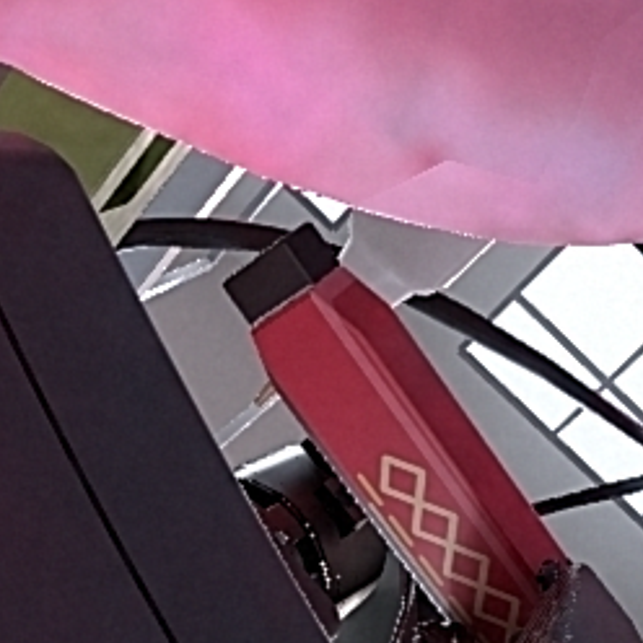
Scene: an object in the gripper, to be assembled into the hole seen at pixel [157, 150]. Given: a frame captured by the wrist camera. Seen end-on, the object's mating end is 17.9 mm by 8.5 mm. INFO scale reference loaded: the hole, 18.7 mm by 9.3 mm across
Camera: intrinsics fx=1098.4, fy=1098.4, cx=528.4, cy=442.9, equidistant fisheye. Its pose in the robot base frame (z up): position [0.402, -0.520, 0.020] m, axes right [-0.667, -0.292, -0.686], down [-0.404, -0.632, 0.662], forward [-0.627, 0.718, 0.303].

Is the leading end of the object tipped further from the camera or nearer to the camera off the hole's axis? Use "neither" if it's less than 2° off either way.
nearer

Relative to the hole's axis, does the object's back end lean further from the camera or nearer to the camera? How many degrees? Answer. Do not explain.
further, 7°

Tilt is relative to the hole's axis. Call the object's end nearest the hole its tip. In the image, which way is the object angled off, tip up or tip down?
Tip up

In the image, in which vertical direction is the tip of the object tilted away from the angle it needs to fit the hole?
Up

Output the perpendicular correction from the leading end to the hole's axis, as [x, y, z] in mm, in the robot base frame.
[5.9, -9.9, -4.3]

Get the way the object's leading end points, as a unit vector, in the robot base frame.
[0.85, 0.47, -0.23]

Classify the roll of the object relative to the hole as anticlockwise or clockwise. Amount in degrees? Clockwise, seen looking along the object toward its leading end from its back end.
anticlockwise, 20°

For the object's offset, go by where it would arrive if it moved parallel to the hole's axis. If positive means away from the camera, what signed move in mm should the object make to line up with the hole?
-12.3 mm

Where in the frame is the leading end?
(263,250)

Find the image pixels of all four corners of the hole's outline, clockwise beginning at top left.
(190,91), (220,88), (129,203), (95,215)

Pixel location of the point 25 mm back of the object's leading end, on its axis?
(376,408)

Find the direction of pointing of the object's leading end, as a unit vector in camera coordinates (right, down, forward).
[-0.55, -0.79, -0.27]

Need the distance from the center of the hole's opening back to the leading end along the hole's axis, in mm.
16.0 mm
